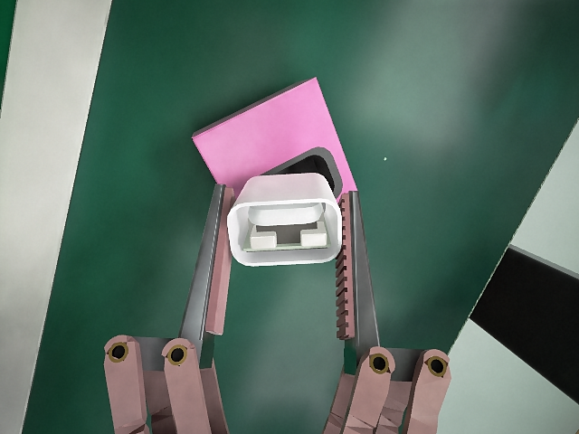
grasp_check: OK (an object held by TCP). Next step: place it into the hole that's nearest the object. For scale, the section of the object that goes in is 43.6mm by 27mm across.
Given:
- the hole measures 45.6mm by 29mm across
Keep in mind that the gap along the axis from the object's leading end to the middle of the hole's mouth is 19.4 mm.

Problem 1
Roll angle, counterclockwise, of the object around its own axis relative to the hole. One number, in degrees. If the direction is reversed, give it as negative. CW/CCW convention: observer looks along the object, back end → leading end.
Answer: -20.7

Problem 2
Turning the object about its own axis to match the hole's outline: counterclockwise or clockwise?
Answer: counterclockwise

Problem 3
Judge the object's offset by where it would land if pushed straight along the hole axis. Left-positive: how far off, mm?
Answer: 10.6 mm

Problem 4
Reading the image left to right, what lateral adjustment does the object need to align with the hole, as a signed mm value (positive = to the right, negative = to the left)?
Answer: +10.6 mm
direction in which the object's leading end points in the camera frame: [0.01, -0.36, 0.93]
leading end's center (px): (286, 198)

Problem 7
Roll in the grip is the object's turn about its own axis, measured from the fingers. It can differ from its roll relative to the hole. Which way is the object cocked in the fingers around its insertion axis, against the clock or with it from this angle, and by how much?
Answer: Against the clock, 6.4°

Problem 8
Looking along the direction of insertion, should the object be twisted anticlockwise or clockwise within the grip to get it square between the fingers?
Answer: clockwise
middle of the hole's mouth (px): (296, 189)

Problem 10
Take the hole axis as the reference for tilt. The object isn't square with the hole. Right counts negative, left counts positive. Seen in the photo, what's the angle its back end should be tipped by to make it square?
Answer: -15.1°

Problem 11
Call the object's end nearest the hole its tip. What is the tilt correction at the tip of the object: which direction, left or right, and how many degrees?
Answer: Left, 15.1°

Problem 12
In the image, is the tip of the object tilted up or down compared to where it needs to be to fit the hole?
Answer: up
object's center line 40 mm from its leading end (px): (285, 228)
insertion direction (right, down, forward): [-0.25, -0.32, 0.91]
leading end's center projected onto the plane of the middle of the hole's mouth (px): (278, 189)
